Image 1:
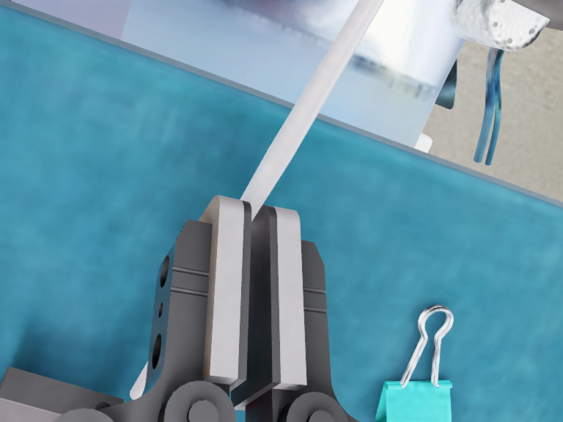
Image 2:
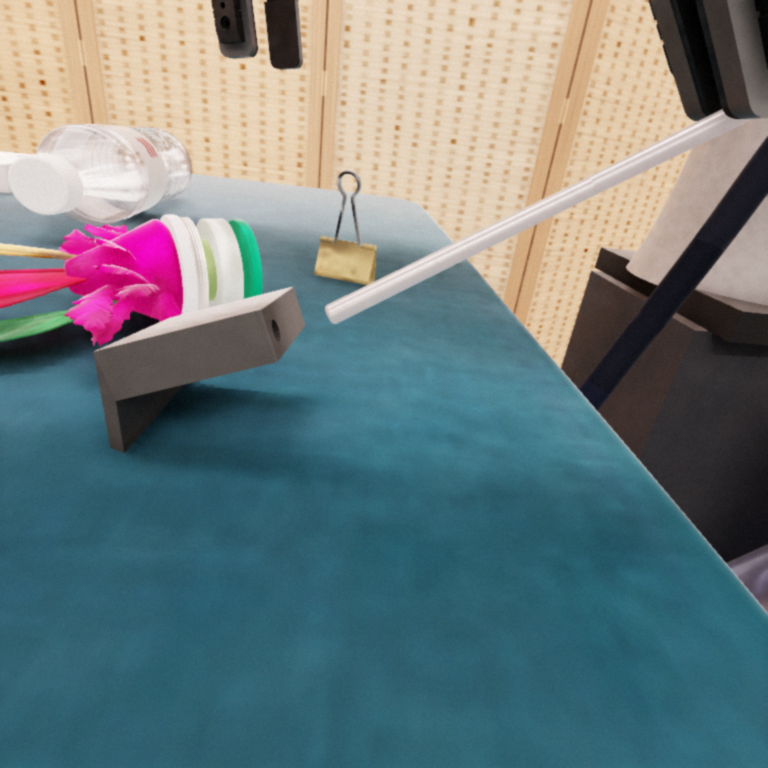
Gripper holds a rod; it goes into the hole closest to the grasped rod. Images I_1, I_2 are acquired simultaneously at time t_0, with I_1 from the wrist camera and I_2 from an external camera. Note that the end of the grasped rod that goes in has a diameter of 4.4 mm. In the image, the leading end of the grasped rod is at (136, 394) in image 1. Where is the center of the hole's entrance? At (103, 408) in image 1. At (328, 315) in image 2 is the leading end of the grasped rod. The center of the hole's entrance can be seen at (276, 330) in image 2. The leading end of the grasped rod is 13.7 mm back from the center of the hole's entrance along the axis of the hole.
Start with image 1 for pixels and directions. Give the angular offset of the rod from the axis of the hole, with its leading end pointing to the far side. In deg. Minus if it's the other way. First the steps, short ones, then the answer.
Leading end at (136, 394)
50 mm back along its center line: (180, 320)
If it were straight, that would be at (194, 292)
The difference has a component of 27.8 px to the near side
At about 2.64 px/mm, that's 27.8 / 2.64 = 10.5 mm
Its tail end leans asin(10.5 / 50) = 12° that way, so its leading end points to the far side
Final answer: 12
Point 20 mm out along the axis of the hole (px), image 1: (122, 373)
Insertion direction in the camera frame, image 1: [-0.44, 0.71, 0.55]
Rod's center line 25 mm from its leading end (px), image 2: (435, 263)
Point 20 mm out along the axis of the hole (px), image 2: (360, 310)
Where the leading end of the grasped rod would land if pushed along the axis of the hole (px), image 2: (267, 331)
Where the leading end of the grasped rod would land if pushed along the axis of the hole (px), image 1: (122, 418)
